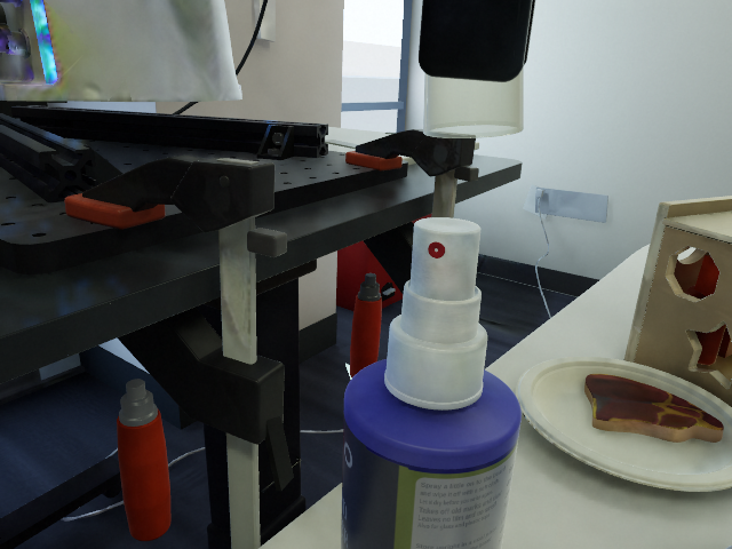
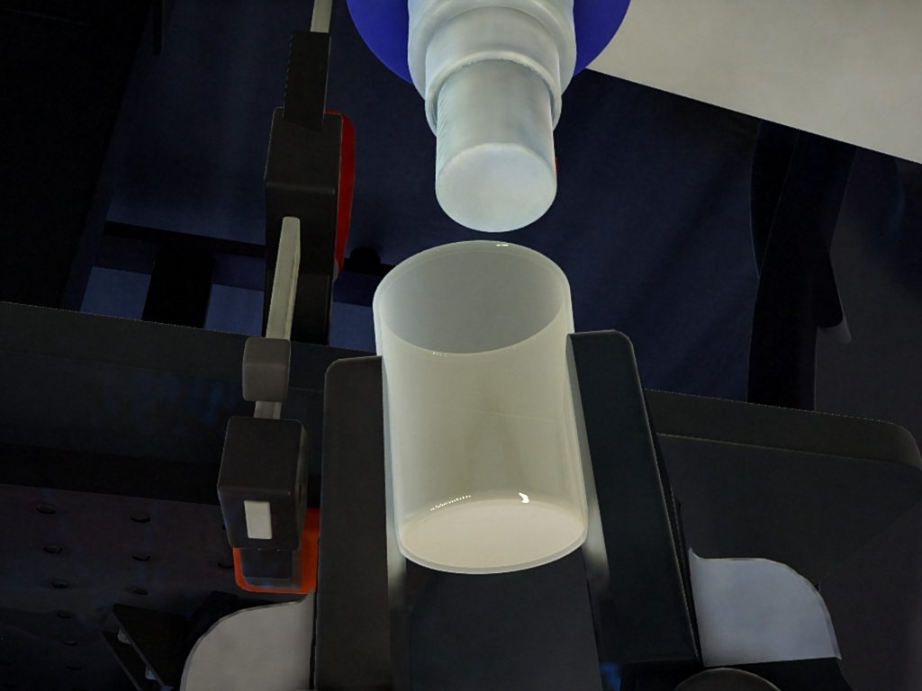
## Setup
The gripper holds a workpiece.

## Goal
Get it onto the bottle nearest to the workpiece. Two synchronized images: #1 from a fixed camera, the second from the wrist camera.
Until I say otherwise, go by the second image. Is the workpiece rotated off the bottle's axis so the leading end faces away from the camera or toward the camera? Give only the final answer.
Toward
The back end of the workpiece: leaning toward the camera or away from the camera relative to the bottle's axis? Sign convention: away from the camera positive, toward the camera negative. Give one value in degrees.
5
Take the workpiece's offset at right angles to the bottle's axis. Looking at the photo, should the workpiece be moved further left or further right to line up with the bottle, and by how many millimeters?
Further right, 4 mm
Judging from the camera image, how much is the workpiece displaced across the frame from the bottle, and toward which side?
4 mm toward the left
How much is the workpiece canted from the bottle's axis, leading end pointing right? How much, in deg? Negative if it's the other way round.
-3
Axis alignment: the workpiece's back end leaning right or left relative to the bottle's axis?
Right
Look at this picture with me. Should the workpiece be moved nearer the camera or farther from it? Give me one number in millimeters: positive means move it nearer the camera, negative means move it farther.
-4 mm
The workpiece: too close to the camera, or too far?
Too close
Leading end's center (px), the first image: (472, 131)
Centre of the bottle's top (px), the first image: (447, 224)
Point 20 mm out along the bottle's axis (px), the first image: (454, 145)
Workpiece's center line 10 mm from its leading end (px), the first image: (473, 89)
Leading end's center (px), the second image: (471, 302)
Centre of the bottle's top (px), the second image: (496, 192)
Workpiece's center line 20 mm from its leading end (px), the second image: (484, 445)
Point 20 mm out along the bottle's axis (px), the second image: (500, 299)
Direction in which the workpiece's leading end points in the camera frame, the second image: [-0.07, -0.83, 0.55]
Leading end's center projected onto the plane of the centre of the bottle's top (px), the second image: (469, 174)
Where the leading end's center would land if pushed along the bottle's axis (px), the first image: (463, 222)
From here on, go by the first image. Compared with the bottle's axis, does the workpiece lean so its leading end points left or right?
Right
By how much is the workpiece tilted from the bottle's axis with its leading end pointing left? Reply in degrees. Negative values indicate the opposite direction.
-5
